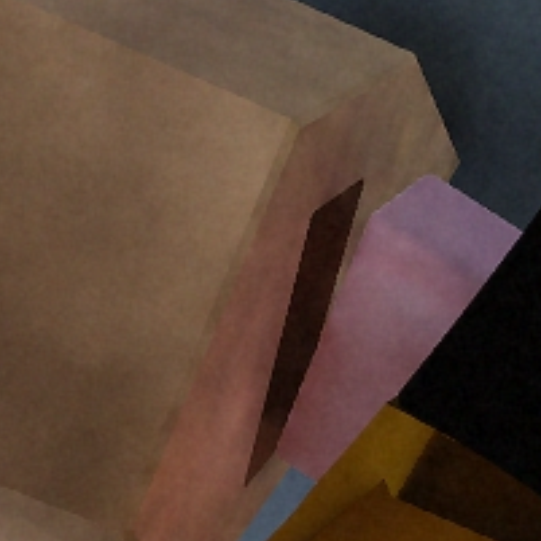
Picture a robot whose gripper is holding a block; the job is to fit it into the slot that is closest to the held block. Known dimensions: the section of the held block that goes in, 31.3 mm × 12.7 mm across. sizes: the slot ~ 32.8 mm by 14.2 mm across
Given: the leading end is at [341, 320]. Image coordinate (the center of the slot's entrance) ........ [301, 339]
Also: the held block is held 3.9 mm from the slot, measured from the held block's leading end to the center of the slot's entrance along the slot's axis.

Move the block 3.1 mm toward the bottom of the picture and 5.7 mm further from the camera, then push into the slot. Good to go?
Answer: Not yet. Tilt the block's tail end 10 deg toward the top of the picture, pivoting on its leading end. Turn it 7 deg clockwise, as seen from its tail end. Then make that move, and slide it straight in.
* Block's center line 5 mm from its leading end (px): [388, 349]
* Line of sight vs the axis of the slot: 78 deg
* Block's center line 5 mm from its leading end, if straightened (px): [392, 341]
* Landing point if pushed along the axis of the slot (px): [301, 303]
